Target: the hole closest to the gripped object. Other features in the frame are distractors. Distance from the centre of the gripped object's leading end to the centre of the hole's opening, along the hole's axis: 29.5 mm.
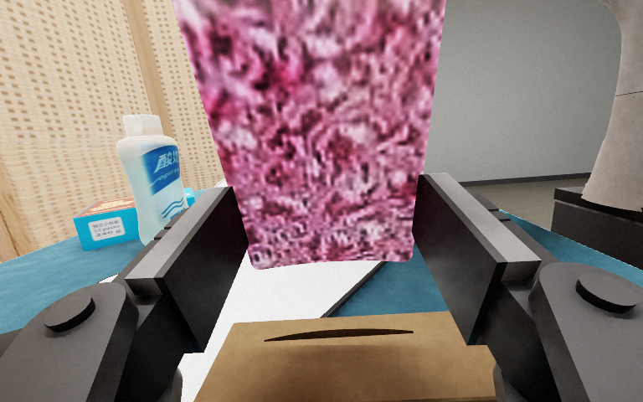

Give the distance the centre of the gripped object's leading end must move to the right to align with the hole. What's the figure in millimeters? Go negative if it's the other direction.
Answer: 0
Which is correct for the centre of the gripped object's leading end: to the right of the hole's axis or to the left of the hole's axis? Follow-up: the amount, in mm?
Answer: 0 mm
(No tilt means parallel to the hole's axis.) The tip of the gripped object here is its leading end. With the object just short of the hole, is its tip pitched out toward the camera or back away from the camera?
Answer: Back away from the camera
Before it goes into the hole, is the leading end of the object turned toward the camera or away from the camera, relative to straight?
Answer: away
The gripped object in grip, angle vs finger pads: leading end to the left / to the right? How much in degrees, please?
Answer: 0°
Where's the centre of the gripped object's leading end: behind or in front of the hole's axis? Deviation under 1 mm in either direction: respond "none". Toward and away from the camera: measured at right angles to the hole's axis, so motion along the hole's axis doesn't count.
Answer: none
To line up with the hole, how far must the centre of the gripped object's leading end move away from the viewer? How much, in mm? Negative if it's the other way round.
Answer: 0
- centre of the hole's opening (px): (337, 333)
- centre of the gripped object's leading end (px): (331, 264)
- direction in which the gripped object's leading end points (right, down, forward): [0.08, 0.86, 0.50]
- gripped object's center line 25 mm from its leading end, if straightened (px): (326, 195)
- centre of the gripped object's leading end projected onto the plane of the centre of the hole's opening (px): (336, 333)
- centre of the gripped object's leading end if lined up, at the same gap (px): (332, 263)
